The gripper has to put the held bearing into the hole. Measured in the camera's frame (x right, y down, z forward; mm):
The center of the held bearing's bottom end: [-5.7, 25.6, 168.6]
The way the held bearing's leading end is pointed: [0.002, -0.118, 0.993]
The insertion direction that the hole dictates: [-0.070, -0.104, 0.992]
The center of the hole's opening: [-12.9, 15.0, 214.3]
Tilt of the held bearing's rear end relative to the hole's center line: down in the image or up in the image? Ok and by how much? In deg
Down, 1°

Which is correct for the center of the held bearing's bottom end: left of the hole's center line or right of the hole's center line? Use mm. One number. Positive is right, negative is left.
3.9

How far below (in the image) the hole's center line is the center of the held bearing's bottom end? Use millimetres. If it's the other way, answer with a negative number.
5.8

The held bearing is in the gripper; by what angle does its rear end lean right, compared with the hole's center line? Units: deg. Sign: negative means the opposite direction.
-4
